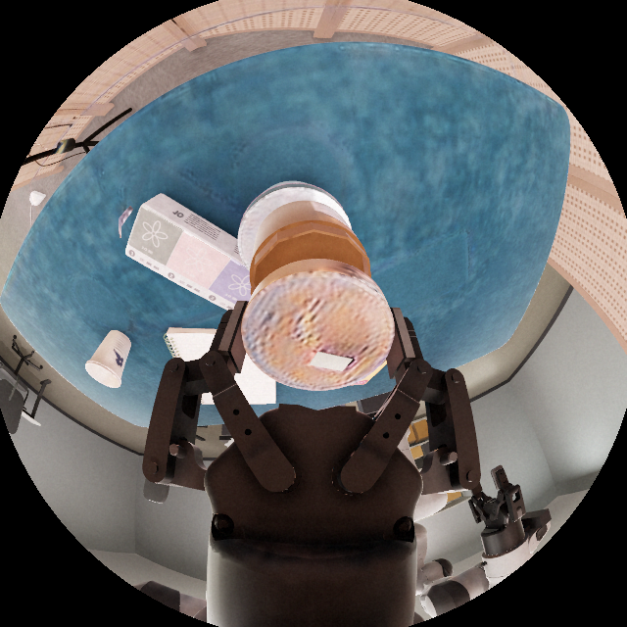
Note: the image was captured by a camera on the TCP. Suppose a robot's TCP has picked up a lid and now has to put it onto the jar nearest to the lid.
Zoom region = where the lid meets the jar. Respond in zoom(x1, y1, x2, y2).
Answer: zoom(170, 150, 430, 410)
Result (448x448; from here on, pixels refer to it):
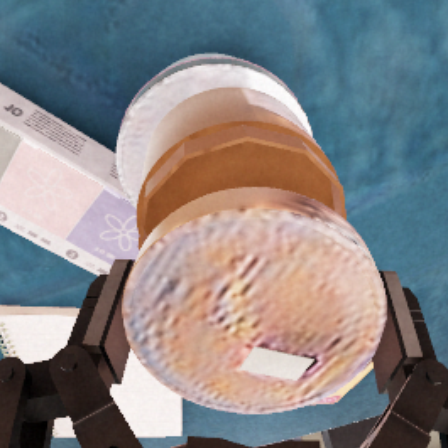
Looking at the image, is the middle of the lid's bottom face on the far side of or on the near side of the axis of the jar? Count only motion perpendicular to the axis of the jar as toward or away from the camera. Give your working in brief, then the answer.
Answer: Leading end at (254, 304), jar at (246, 238)
Gap along the axis ≈ 20.7 mm
Pushed straight on, it lands at (246, 265)
Its miss has a component of 26.1 px to the far side
Scale that way ≈ 2.11 px/mm
Offset = 26.1 / 2.11 = 12.4 mm
Final answer: Far side
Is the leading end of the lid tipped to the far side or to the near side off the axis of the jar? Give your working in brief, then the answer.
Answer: If it were straight, the lid would be seen about 47° from end-on
It's seen about 37° from end-on
Its tail end leans 47 - 37 = 10° to the near side, so its leading end points to the far side
Final answer: Far side
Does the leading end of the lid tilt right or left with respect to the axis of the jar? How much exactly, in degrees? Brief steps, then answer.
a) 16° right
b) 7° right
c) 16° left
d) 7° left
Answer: Leading end at (254, 304)
10 mm back along its center line: (254, 323)
If it were straight, that would be at (259, 327)
The difference has a component of 3.7 px left
At about 3.15 px/mm, that's 3.7 / 3.15 = 1.2 mm
Its tail end leans asin(1.2 / 10) = 7° that way, so its leading end points right
Final answer: b
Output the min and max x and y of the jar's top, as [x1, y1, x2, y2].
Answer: [139, 137, 348, 311]
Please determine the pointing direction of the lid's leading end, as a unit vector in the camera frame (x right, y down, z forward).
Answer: [0.01, -0.56, 0.83]
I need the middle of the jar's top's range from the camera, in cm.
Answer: 13.8 cm
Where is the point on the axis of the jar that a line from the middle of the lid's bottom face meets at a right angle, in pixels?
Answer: (254, 277)
